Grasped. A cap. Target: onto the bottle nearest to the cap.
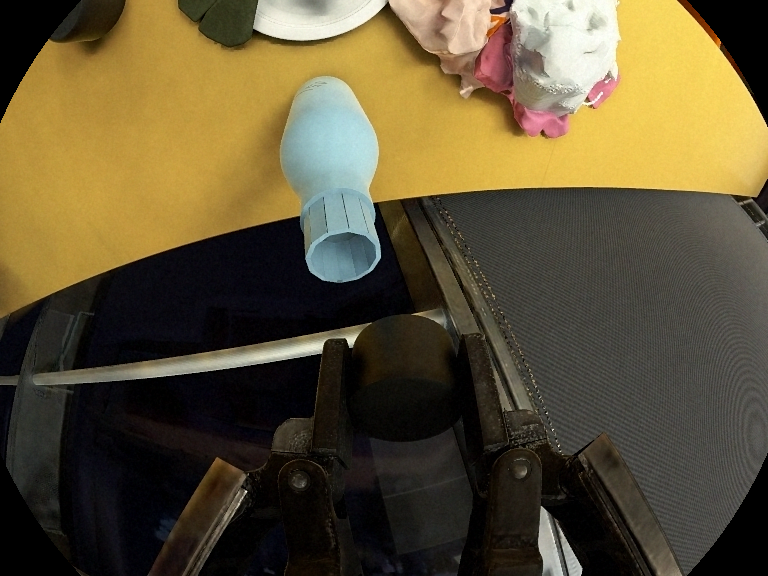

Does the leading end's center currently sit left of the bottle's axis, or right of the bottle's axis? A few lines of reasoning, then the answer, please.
Leading end at (403, 354), bottle at (344, 258)
Gap along the axis ≈ 42.2 mm
Pushed straight on, it lands at (379, 270)
Its miss has a component of 31.7 px right
Scale that way ≈ 2.32 px/mm
Offset = 31.7 / 2.32 = 13.7 mm
Answer: Right

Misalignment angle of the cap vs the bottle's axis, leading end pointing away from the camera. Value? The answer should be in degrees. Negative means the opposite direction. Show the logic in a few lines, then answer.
If it were straight, the cap would be seen about 67° from end-on
It's seen about 44° from end-on
Its tail end leans 67 - 44 = 23° toward the camera, so its leading end points away from the camera
Answer: +23

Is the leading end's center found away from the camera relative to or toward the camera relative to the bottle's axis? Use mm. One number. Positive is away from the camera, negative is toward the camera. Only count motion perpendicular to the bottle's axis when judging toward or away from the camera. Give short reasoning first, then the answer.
Leading end at (403, 354), bottle at (344, 258)
Gap along the axis ≈ 42.2 mm
Pushed straight on, it lands at (379, 270)
Its miss has a component of 19.8 px away from the camera
Scale that way ≈ 1.56 px/mm
Offset = 19.8 / 1.56 = 12.7 mm
Answer: +12.7
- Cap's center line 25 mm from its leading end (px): (405, 410)
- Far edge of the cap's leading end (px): (405, 386)
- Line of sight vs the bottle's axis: 46 degrees
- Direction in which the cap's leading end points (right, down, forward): [0.02, -0.51, 0.86]
